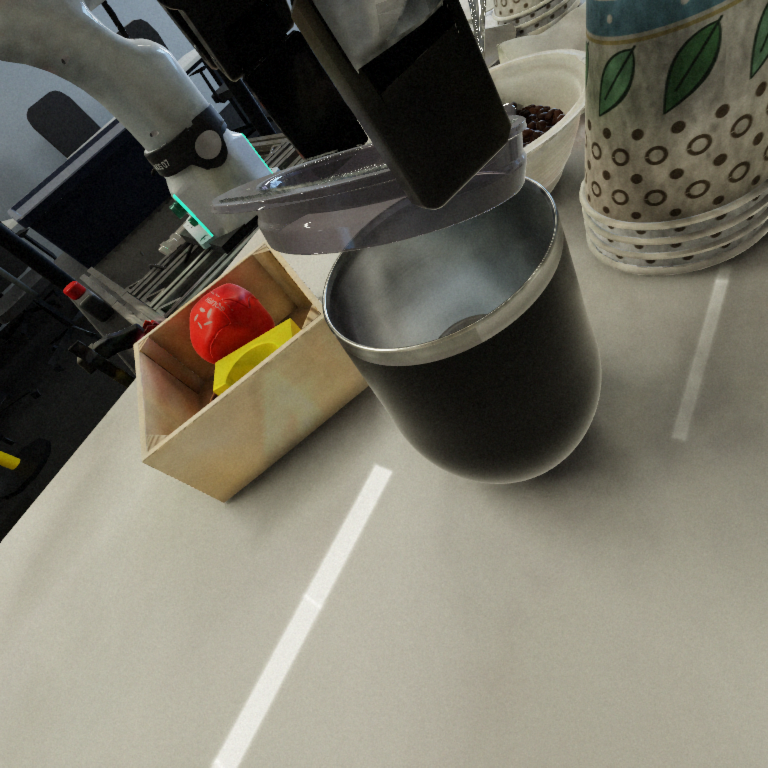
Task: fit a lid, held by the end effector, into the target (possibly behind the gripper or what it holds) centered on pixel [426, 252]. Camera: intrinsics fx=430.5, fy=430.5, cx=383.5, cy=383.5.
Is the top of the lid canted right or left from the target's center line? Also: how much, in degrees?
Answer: 16° right
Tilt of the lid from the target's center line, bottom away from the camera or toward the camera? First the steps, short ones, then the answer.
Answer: If it were straight, the lid would be seen about 63° from end-on
It's seen about 79° from end-on
Its top leans 79 - 63 = 16° away from the camera, so its bottom points toward the camera
Answer: toward
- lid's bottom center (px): (389, 209)
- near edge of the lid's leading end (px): (417, 239)
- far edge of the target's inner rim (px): (400, 202)
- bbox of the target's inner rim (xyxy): [325, 173, 552, 347]
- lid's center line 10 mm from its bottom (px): (382, 171)
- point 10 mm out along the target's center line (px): (414, 227)
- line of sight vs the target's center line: 56°
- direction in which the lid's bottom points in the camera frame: [0.22, 0.81, 0.54]
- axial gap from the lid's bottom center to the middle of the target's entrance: 19.4 mm
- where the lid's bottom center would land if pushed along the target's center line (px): (416, 259)
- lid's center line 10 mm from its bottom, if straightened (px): (374, 178)
